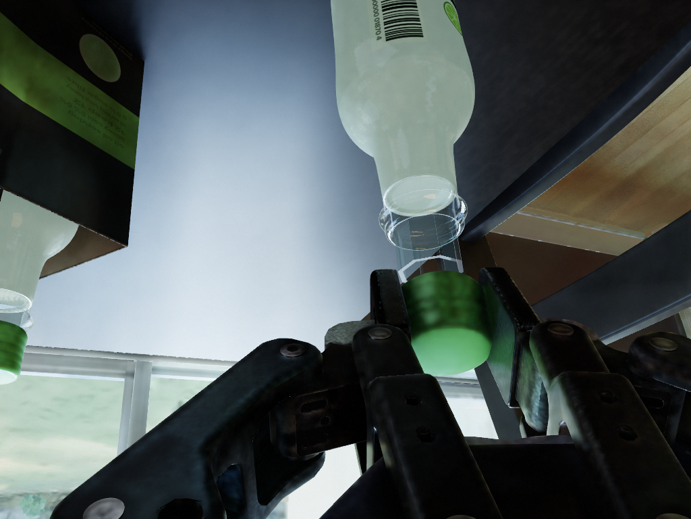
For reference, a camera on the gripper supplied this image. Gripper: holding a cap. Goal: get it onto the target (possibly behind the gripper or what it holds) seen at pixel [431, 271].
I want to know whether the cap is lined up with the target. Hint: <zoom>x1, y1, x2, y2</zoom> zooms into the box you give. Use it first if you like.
<zoom>290, 160, 540, 410</zoom>
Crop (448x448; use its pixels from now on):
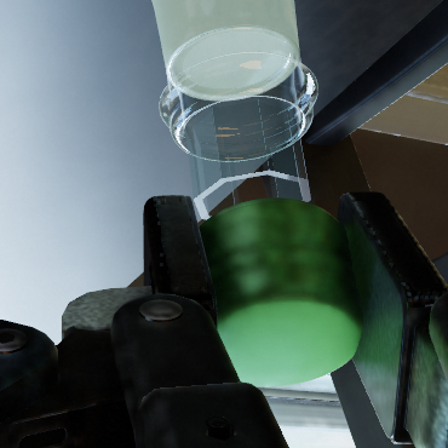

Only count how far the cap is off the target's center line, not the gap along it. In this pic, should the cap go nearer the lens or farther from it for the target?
Farther

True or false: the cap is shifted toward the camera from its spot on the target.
True

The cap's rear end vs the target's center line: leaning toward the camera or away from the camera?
toward
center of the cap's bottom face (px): (265, 248)
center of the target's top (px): (253, 199)
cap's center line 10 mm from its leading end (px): (273, 301)
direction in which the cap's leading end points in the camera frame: [-0.02, -0.74, 0.67]

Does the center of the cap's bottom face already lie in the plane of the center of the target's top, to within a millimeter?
no
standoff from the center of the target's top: 13.6 mm
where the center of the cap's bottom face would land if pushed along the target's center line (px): (253, 171)
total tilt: 14°
